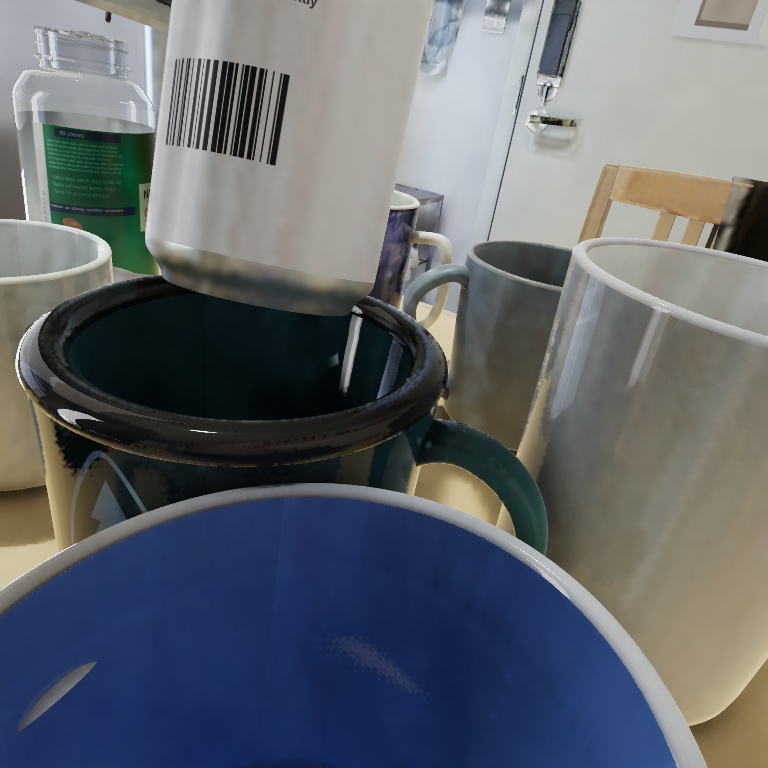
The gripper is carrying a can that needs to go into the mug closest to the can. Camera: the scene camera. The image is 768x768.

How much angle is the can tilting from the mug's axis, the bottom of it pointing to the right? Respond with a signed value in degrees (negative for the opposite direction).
-6
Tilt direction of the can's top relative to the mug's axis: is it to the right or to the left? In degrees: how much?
6° right
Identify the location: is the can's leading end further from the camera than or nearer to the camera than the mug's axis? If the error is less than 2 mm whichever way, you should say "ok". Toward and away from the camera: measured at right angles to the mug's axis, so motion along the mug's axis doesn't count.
Nearer
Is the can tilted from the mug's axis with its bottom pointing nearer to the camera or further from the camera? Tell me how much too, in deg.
14° nearer
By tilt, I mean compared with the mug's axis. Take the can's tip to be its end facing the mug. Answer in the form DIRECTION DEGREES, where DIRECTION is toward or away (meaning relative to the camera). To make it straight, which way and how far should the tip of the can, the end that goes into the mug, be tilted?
away 14
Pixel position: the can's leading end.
(259, 295)
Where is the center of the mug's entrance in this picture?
(250, 330)
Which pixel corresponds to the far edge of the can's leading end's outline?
(257, 285)
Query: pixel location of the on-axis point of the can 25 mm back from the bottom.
(277, 190)
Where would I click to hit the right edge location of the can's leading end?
(351, 313)
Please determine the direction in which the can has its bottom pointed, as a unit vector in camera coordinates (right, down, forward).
[-0.21, 0.95, 0.21]
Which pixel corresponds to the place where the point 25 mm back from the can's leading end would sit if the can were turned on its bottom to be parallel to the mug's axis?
(265, 189)
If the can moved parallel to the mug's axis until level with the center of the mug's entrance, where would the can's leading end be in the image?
(257, 336)
